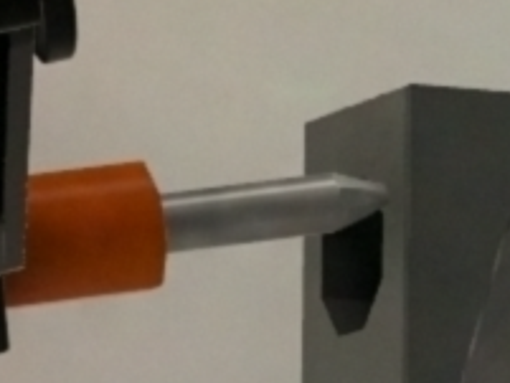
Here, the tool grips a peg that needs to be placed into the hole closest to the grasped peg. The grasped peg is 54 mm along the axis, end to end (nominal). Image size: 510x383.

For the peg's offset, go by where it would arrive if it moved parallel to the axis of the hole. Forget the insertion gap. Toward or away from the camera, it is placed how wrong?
Too much toward the camera

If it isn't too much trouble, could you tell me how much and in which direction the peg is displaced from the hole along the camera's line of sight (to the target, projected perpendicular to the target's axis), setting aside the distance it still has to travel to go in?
10.3 mm toward the camera

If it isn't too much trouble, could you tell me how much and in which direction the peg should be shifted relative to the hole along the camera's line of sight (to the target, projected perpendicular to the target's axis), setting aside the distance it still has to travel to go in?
10.3 mm away from the camera

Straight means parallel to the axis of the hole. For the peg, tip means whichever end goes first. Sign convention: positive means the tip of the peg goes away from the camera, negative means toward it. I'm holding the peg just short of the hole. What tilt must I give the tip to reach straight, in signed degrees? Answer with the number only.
4.8

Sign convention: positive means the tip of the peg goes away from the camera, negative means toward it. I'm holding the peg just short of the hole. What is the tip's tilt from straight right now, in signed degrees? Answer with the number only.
-4.8

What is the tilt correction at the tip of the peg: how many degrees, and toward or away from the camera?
4.8° away from the camera

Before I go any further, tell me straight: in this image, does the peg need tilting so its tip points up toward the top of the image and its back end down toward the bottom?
No

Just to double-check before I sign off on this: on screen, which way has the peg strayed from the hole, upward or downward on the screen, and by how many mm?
Upward, 6.6 mm

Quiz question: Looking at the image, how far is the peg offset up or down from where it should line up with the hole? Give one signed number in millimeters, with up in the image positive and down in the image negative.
+6.6 mm
